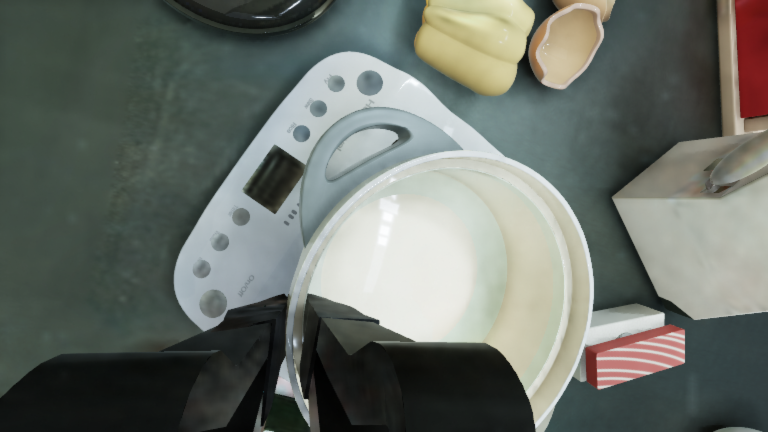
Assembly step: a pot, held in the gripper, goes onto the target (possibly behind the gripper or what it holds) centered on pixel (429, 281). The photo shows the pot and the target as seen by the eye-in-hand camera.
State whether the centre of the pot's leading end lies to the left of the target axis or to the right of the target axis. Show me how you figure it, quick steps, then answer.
Leading end at (403, 275), target at (429, 281)
Gap along the axis ≈ 4.2 mm
Pushed straight on, it lands at (400, 273)
Its miss has a component of 29.6 px left
Scale that way ≈ 1.87 px/mm
Offset = 29.6 / 1.87 = 15.8 mm
Answer: left
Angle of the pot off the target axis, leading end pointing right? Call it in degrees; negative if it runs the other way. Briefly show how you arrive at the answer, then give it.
Leading end at (403, 275)
50 mm back along its center line: (453, 316)
If it were straight, that would be at (446, 313)
The difference has a component of 7.7 px right
At about 2.66 px/mm, that's 7.7 / 2.66 = 2.9 mm
Its rear end leans asin(2.9 / 50) = 3° that way, so its leading end points left
Answer: -3
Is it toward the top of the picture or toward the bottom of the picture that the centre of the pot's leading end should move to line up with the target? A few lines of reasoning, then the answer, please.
Leading end at (403, 275), target at (429, 281)
Gap along the axis ≈ 4.2 mm
Pushed straight on, it lands at (400, 273)
Its miss has a component of 9.6 px toward the top of the picture
Scale that way ≈ 1.93 px/mm
Offset = 9.6 / 1.93 = 5.0 mm
Answer: down
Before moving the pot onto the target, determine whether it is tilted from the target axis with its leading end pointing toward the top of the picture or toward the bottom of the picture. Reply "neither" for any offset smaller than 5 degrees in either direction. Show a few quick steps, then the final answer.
Leading end at (403, 275)
50 mm back along its center line: (453, 316)
If it were straight, that would be at (446, 313)
The difference has a component of 3.7 px toward the bottom of the picture
At about 2.78 px/mm, that's 3.7 / 2.78 = 1.3 mm
Its rear end leans asin(1.3 / 50) = 1° that way, so its leading end points toward the top of the picture
Answer: neither
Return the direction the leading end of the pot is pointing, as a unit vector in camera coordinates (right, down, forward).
[-0.30, -0.11, 0.95]
